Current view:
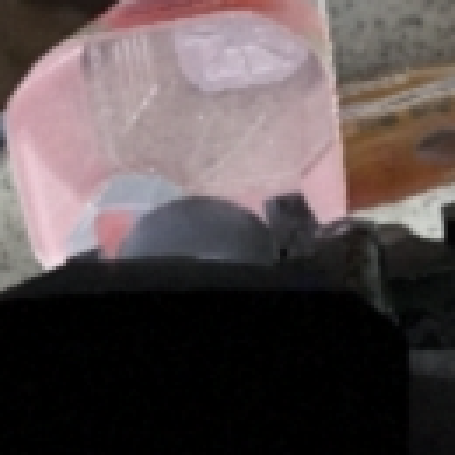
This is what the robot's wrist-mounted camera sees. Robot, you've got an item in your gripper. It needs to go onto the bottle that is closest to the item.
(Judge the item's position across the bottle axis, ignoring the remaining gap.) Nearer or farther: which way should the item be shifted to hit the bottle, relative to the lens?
Farther
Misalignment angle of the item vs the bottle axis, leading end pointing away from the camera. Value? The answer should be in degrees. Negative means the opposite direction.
3
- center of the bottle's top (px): (127, 261)
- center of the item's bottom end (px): (199, 278)
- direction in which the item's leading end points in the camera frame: [0.01, -0.34, 0.94]
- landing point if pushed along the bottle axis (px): (208, 244)
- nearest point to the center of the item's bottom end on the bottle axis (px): (111, 296)
